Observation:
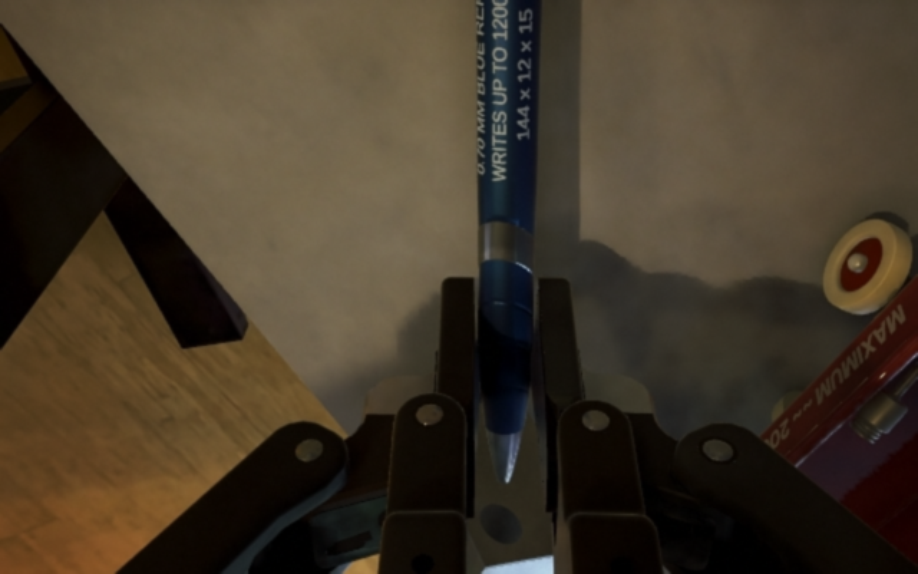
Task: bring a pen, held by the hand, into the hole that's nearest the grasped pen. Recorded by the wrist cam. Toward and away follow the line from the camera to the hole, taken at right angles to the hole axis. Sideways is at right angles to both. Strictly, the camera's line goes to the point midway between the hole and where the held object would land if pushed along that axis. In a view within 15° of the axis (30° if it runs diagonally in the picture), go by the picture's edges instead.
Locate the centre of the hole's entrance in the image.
(501, 523)
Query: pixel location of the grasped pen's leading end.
(503, 480)
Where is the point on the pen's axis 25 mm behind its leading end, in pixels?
(504, 383)
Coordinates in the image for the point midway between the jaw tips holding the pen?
(504, 317)
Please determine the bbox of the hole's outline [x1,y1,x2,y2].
[479, 504, 522, 544]
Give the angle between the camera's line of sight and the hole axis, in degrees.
46
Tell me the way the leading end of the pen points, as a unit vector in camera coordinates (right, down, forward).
[0.01, 0.89, 0.45]
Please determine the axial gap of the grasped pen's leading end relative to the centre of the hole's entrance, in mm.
7.8
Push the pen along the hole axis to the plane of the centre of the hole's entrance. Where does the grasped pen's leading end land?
(488, 501)
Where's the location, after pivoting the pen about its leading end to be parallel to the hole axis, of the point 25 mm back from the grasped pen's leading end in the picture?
(557, 403)
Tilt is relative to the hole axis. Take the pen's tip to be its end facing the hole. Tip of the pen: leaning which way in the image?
Right
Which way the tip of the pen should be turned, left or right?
It should be turned to the left.
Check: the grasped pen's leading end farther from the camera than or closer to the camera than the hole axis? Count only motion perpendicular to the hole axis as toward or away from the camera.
Farther
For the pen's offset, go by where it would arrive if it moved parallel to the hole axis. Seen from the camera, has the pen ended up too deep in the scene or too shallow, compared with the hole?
Too deep
